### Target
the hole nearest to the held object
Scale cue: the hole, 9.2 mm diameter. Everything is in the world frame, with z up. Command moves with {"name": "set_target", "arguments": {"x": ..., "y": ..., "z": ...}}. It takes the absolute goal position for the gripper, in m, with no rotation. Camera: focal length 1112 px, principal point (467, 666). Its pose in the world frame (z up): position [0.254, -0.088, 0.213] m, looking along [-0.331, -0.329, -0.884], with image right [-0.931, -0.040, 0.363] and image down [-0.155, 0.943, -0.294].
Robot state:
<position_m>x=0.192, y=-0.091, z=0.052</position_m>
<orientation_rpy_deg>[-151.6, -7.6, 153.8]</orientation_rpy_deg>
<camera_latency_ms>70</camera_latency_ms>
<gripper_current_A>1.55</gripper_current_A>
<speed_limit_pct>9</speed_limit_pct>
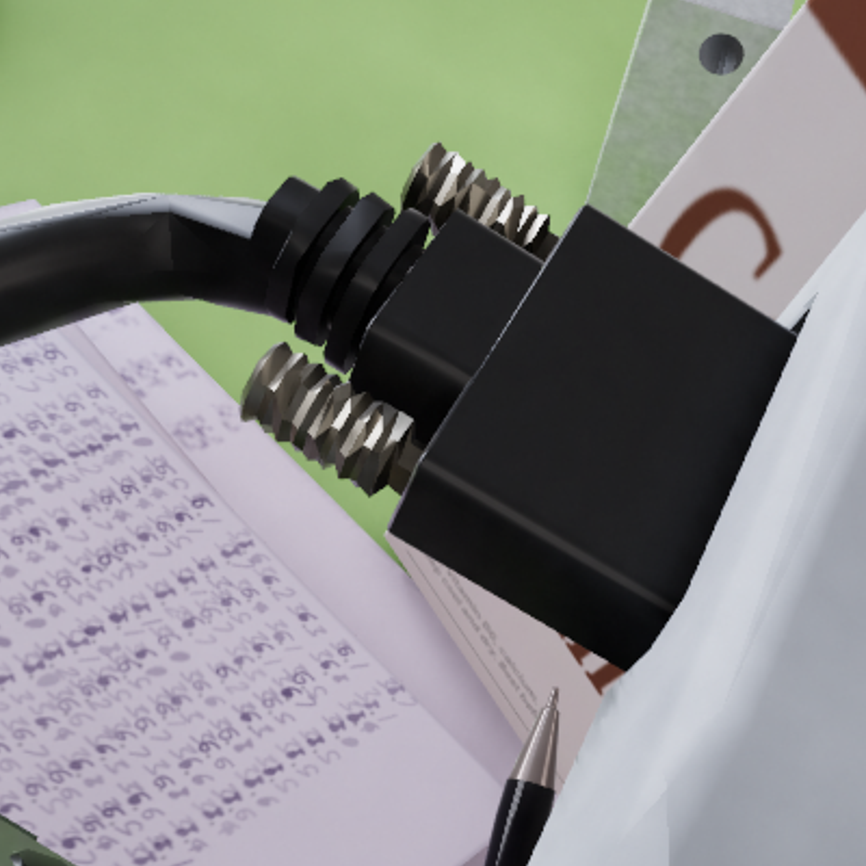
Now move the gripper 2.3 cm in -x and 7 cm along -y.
{"name": "set_target", "arguments": {"x": 0.169, "y": -0.161, "z": 0.052}}
